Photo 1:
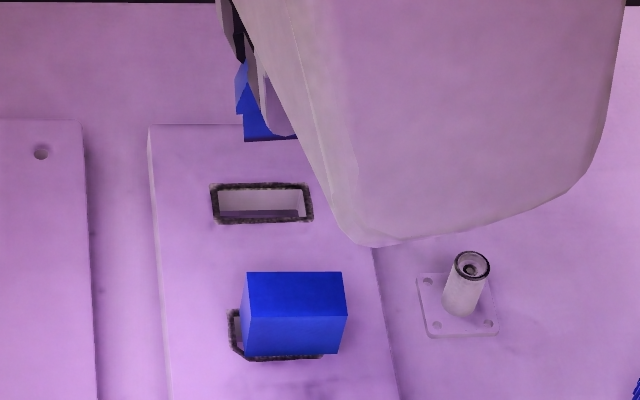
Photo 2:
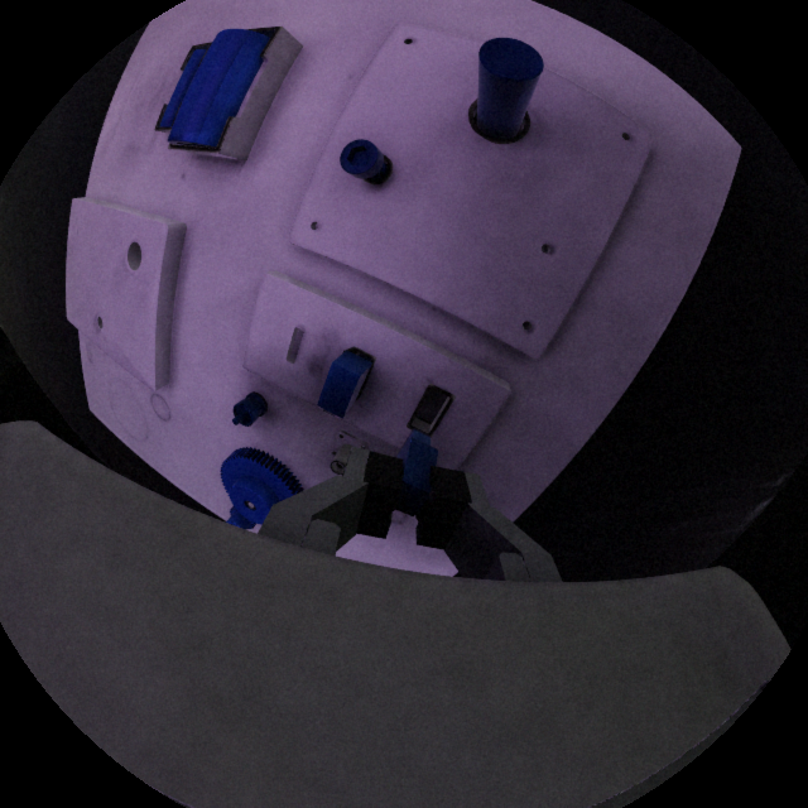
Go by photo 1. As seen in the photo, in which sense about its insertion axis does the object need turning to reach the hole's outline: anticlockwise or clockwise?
anticlockwise
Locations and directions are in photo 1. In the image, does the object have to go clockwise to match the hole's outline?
No.
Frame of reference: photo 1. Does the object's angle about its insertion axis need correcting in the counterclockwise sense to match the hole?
Yes.
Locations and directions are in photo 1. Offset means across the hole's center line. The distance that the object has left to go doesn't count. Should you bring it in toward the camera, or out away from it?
Out away from it
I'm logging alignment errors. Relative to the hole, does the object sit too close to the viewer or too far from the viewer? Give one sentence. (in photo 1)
It sits too close to the viewer.
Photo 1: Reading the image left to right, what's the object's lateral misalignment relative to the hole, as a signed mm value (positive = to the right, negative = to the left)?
+1.9 mm
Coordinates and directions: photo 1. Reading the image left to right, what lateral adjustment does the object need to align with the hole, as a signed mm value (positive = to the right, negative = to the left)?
-1.9 mm
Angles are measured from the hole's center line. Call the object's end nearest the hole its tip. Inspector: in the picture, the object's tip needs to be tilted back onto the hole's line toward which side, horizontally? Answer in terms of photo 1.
Left
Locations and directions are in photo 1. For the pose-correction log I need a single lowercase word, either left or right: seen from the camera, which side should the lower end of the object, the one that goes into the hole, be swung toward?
left
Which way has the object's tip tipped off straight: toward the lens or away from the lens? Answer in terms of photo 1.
Toward the lens, by 4.5°.
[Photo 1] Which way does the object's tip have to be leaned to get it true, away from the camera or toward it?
Away
